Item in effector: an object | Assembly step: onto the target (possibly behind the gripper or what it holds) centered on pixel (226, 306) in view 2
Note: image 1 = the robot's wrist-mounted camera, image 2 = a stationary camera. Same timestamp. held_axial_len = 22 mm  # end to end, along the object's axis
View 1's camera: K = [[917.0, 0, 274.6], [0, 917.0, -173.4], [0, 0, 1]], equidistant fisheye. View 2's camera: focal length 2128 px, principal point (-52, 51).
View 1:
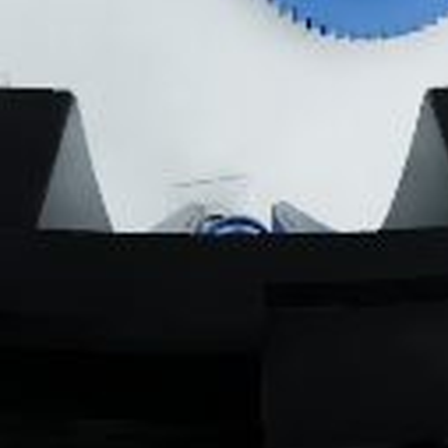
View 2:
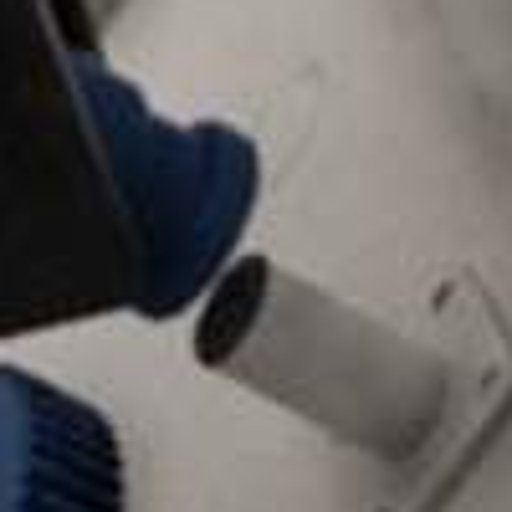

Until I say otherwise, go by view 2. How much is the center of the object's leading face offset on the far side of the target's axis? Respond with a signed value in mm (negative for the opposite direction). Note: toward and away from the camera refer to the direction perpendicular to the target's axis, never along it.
2.3

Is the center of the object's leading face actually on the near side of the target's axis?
No

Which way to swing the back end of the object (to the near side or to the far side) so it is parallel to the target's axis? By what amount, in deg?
Far side, 1°

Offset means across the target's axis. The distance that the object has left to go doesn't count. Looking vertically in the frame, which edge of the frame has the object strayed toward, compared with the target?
The top edge

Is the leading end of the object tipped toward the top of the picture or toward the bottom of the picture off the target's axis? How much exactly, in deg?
Up, 1°
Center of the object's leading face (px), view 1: (238, 250)
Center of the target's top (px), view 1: (217, 236)
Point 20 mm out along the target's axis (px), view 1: (218, 258)
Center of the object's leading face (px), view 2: (203, 231)
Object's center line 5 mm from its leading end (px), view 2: (141, 197)
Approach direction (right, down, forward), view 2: [0.86, 0.48, 0.19]
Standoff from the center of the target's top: 3.2 mm
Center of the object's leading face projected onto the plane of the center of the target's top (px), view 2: (241, 252)
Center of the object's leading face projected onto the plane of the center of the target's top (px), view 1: (237, 247)

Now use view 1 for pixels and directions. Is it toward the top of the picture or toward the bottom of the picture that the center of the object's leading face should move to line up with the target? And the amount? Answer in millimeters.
Up, 2.2 mm

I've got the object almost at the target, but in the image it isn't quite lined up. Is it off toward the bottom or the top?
bottom
